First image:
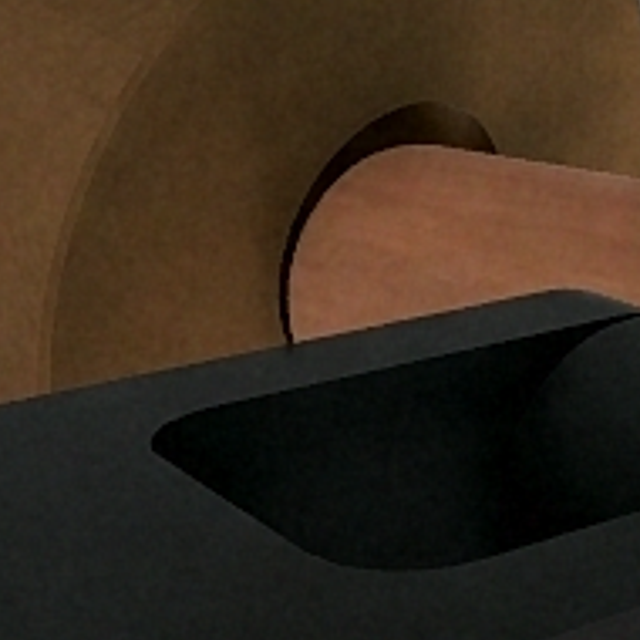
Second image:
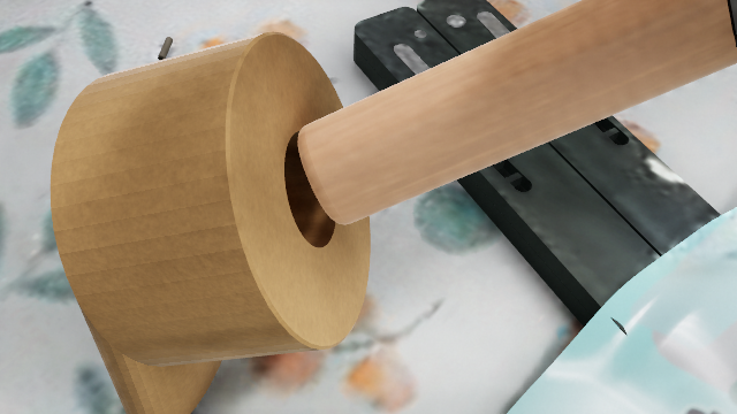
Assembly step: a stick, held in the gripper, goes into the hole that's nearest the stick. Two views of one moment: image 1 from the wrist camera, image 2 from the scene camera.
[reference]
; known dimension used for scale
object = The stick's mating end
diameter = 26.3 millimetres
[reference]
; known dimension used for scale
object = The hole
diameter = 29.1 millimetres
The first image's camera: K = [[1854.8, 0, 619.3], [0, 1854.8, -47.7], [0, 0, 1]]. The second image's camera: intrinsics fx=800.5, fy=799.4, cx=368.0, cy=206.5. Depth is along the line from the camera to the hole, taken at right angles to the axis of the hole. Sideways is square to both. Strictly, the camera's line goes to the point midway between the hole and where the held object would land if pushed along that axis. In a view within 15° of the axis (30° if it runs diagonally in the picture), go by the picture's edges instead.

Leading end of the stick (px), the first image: [394, 277]
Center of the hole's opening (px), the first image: [396, 244]
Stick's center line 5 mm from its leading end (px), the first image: [424, 285]
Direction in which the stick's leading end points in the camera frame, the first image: [-0.66, -0.02, 0.75]
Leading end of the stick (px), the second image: [317, 178]
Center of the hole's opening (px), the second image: [312, 189]
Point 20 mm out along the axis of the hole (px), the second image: [388, 175]
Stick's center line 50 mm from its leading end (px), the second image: [511, 94]
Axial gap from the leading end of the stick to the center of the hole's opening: 3.1 mm
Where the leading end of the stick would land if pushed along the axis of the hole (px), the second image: [306, 181]
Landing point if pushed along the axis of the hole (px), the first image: [372, 265]
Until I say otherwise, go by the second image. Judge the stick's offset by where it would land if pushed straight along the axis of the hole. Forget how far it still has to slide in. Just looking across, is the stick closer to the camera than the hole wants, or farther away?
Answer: closer
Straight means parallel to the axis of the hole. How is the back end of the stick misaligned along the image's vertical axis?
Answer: Tilted up
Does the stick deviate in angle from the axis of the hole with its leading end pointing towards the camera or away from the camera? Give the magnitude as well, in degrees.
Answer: Towards, 11°
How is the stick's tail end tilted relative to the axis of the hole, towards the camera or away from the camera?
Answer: Away
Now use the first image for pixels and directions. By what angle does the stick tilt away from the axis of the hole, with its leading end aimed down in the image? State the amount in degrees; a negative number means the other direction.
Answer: 8
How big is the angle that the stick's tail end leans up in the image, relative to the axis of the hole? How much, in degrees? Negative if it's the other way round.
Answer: 8
